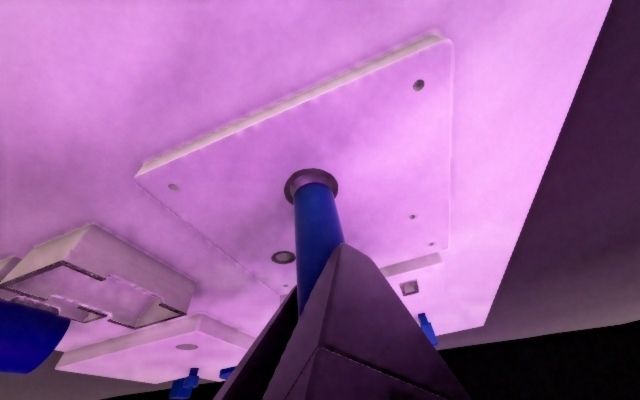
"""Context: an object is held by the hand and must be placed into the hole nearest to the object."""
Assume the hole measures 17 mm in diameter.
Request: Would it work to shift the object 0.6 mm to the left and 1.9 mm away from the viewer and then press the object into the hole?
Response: Not yet. That move goes the wrong way. Tilt the object's back end 4° away from the viewer, pivoting on its leading end. Move the object 0.6 mm to the left and 1.9 mm toward the viewer. Then guide it straight in.
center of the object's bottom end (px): (313,198)
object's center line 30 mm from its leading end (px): (322,259)
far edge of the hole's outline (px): (312,205)
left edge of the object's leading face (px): (293,200)
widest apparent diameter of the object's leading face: 40 px
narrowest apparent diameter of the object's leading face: 31 px
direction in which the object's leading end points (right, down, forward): [-0.12, -0.62, 0.77]
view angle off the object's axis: 39°
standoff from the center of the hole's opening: 2.5 mm
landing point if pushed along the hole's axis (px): (312,193)
